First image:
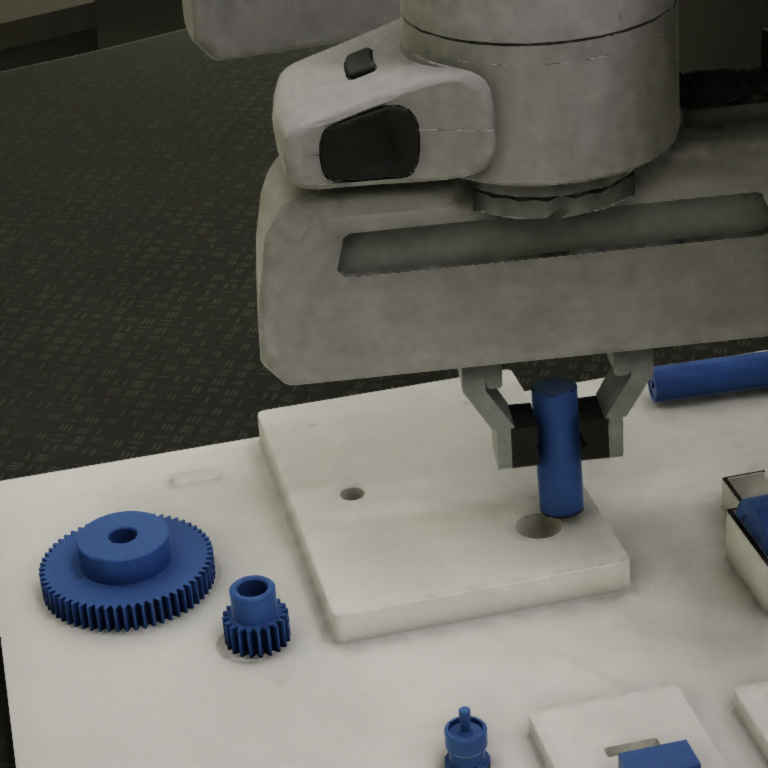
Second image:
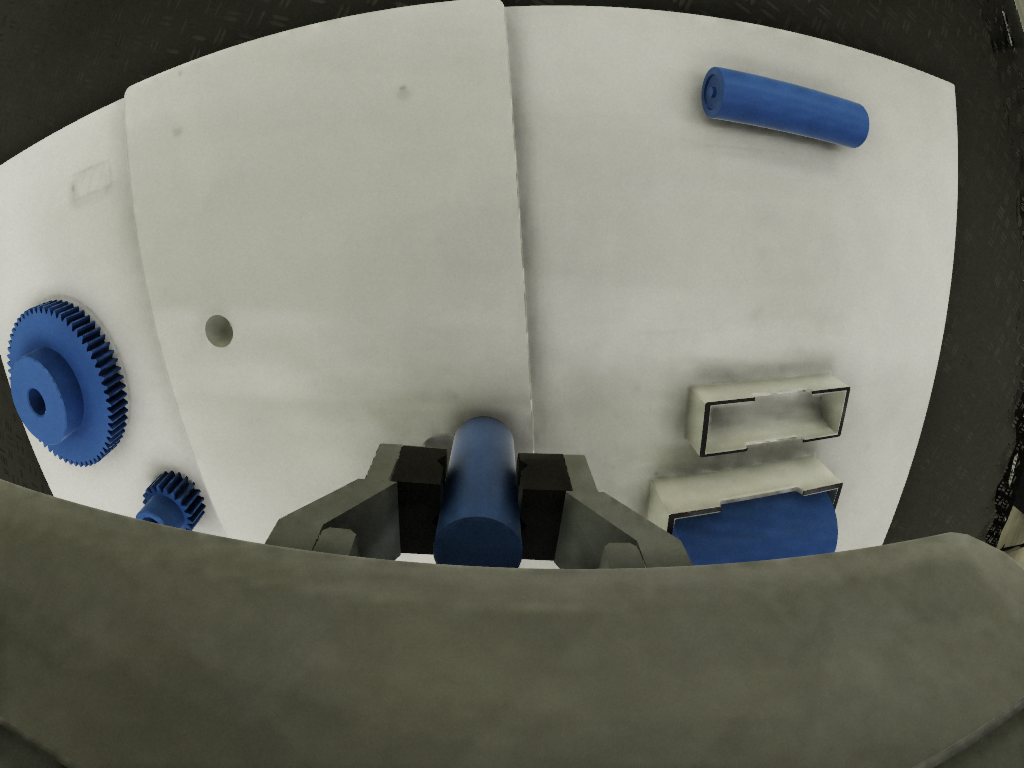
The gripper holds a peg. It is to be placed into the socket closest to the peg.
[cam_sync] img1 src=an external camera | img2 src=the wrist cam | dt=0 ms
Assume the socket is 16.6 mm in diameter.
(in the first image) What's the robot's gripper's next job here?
Tilt the peg's rear end 4.3° towards the camera, pivoting on its leading end. Move the peg 8.5 mm left and 8.2 mm towards the camera. Then push it straight in.
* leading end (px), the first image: (562, 508)
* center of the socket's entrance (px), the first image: (538, 525)
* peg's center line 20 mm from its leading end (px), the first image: (558, 459)
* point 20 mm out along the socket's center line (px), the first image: (537, 477)
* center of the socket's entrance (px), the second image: (447, 461)
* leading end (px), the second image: (483, 443)
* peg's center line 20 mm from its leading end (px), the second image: (481, 479)
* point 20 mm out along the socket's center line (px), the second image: (442, 503)
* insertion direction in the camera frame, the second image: [-0.05, -0.37, 0.93]
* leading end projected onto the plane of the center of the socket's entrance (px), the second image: (483, 440)
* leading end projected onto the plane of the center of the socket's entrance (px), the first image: (562, 512)
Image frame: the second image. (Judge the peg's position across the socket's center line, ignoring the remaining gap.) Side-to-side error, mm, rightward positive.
9.3 mm
